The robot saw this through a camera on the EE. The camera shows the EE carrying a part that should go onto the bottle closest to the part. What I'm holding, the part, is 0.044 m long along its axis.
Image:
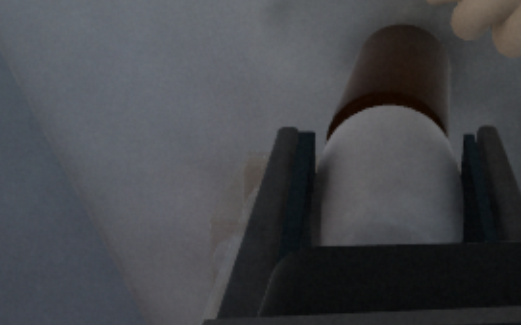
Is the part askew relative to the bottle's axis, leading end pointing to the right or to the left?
left
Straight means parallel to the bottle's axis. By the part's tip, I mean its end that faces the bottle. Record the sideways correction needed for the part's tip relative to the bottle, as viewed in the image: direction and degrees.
Right, 3°
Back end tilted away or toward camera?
toward
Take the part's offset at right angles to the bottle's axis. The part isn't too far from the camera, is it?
No, it isn't.
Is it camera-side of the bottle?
Yes.
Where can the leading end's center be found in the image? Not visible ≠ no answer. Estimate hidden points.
x=388, y=169
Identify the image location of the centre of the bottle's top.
x=387, y=153
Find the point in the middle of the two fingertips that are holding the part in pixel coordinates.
x=388, y=173
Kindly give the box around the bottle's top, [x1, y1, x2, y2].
[329, 99, 445, 204]
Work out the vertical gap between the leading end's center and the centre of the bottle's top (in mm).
22.1 mm
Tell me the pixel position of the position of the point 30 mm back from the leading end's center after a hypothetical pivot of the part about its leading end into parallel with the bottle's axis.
x=374, y=256
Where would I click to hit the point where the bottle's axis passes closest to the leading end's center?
x=379, y=202
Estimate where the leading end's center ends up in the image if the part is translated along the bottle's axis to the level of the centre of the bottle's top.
x=395, y=124
